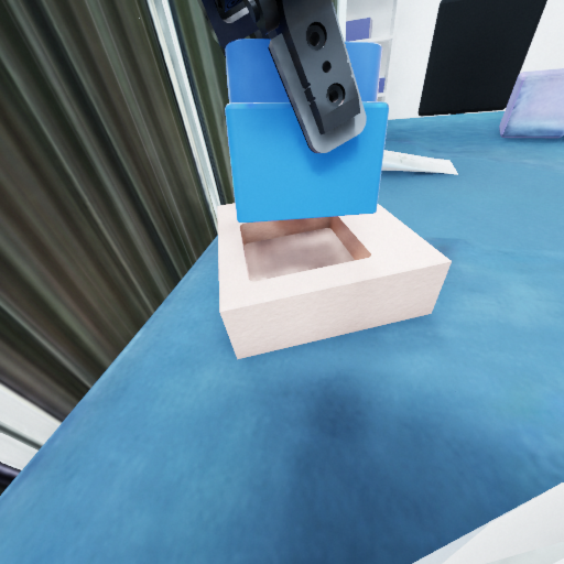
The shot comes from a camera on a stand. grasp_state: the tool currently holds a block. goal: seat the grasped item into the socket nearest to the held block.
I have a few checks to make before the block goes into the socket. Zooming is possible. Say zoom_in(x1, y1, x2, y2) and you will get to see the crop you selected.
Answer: zoom_in(190, 90, 440, 340)
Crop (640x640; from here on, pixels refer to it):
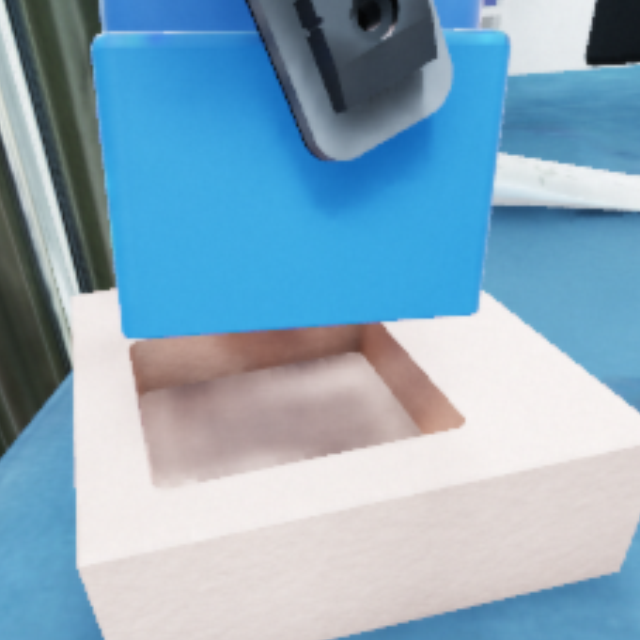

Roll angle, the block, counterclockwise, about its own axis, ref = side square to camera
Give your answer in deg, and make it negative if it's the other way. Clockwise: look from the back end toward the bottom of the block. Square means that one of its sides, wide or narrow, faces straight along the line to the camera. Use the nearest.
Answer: 13

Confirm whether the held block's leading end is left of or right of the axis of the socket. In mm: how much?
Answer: right, 0.3 mm

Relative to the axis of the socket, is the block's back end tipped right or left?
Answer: right

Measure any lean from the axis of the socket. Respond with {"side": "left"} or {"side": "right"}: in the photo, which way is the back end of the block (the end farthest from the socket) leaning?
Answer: {"side": "right"}

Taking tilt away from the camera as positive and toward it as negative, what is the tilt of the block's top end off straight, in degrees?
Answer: +14°

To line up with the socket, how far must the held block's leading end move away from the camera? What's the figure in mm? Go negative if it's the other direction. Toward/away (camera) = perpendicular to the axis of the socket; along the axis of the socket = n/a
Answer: 0.0

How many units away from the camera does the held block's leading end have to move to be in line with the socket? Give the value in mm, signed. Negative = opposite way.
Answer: 0.0
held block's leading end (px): (270, 297)
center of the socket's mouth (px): (275, 378)
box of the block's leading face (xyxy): [117, 270, 486, 341]
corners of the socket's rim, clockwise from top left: (127, 342), (360, 299), (472, 425), (152, 492)
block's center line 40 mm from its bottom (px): (268, 80)
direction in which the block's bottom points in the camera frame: [0.03, 0.90, 0.43]
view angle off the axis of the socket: 60 degrees
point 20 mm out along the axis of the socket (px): (269, 297)
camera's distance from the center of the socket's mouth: 15.7 cm
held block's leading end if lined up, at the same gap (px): (269, 297)
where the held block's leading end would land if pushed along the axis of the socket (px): (276, 378)
